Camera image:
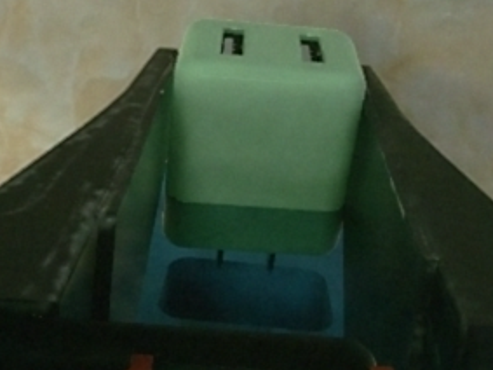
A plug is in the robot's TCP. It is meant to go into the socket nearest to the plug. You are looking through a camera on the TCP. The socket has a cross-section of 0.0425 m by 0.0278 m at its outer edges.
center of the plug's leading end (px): (244, 266)
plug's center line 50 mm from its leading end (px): (266, 91)
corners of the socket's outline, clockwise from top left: (171, 255), (323, 270), (336, 333), (154, 316)
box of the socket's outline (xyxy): [154, 255, 336, 333]
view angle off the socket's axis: 62°
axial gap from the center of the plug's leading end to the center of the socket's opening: 6.8 mm

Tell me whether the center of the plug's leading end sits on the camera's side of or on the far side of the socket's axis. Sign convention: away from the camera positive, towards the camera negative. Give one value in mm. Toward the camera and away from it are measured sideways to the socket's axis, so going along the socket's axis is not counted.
-1.8

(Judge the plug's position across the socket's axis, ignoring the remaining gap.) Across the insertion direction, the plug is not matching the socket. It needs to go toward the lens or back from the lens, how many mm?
Back from the lens, 1.8 mm.

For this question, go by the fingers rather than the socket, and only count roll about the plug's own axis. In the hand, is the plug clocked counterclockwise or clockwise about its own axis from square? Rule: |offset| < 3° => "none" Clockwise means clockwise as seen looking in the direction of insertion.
none

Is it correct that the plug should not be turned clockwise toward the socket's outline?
No

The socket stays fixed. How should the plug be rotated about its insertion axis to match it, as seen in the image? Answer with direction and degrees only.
clockwise 2 degrees

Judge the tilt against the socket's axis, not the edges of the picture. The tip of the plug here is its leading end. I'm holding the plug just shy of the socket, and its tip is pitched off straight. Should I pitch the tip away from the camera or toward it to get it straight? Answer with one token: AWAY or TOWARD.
TOWARD

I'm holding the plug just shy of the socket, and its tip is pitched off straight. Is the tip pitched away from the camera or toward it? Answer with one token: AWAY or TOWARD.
AWAY
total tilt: 19°
